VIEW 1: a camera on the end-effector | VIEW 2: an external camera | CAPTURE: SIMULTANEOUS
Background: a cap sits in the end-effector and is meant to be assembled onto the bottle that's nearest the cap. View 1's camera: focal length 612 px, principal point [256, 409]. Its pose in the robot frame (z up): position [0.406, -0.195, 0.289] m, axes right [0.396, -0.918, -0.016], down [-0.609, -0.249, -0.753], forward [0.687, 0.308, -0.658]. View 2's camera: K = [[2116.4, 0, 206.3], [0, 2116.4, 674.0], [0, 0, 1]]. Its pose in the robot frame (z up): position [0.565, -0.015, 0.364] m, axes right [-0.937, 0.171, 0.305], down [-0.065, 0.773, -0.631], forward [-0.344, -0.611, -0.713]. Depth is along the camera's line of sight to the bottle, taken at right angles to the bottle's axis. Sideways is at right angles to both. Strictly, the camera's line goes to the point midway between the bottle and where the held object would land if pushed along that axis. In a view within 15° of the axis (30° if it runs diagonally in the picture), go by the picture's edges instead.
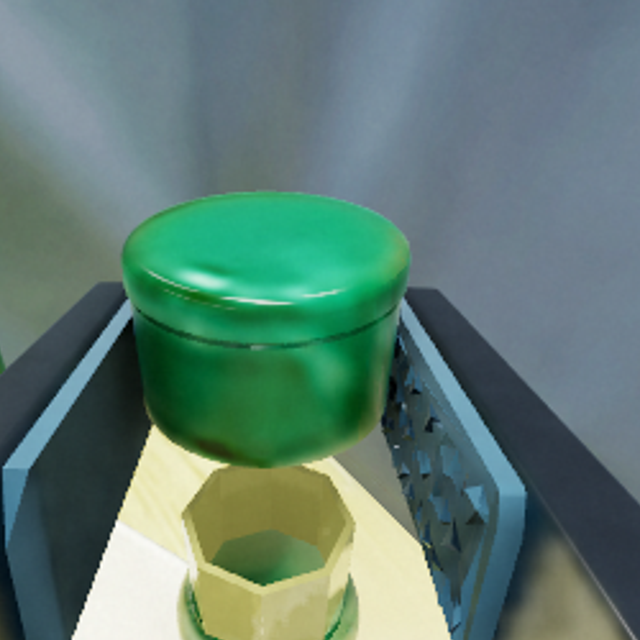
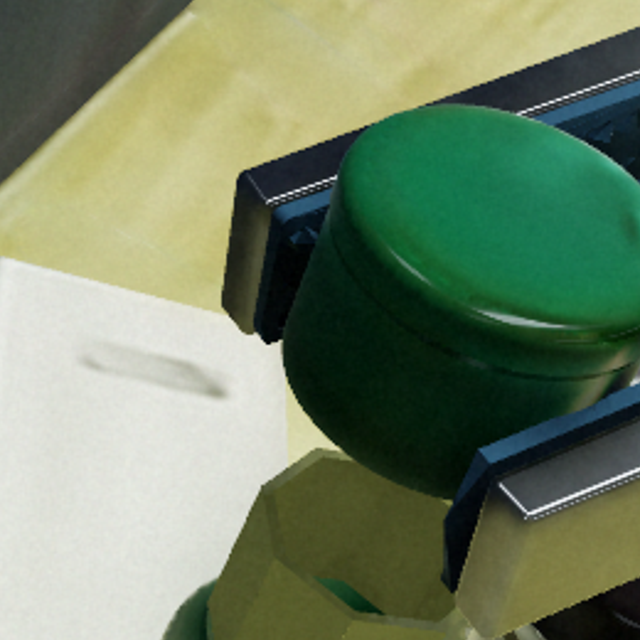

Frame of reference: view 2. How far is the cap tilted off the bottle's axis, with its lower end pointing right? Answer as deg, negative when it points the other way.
2
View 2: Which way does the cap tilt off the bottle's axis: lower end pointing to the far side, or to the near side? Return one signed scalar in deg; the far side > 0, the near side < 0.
3
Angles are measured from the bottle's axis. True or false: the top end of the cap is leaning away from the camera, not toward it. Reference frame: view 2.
False
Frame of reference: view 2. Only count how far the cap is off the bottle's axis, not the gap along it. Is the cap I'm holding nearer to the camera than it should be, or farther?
It's nearer than it should be.
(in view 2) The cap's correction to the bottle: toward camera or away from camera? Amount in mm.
Away from camera, 3.2 mm.
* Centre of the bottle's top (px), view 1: [267, 517]
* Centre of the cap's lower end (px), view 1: [265, 389]
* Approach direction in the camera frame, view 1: [0.02, 0.75, 0.66]
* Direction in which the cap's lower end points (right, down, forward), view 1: [0.01, 0.79, 0.61]
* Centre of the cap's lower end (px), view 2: [439, 386]
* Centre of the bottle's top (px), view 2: [379, 536]
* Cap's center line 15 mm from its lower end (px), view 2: [489, 276]
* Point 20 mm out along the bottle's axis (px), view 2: [448, 409]
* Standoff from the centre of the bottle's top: 24.4 mm
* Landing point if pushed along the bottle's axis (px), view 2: [355, 545]
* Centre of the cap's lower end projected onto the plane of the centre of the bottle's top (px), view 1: [266, 500]
